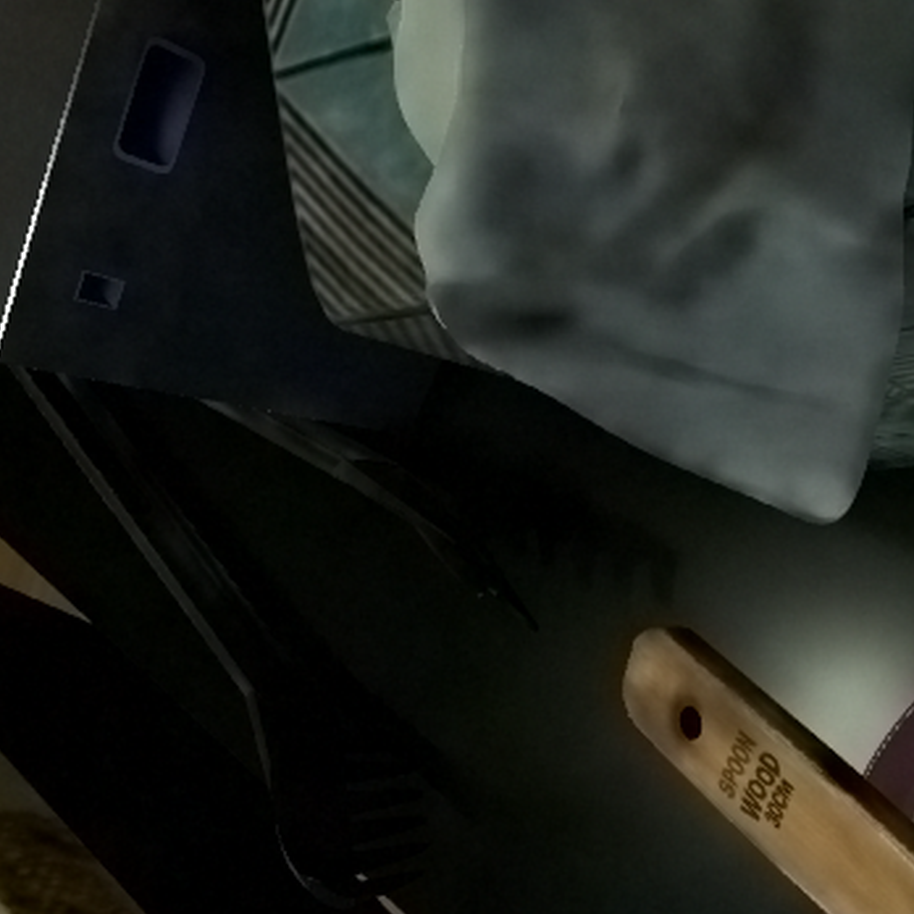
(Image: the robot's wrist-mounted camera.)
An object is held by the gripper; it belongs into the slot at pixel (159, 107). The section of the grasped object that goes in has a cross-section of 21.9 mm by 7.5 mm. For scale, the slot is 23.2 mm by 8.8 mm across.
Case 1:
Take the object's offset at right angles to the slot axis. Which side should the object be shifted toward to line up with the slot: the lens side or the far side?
the lens side
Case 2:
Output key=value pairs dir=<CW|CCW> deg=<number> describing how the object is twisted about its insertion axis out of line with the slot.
dir=CCW deg=9
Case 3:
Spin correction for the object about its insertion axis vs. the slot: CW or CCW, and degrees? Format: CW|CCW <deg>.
CW 9
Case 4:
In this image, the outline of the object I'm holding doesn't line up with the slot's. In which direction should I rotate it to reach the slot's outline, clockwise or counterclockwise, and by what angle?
Clockwise, 9°.
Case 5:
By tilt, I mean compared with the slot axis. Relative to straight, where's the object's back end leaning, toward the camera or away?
It's leaning toward the camera.
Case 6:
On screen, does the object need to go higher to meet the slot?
Yes
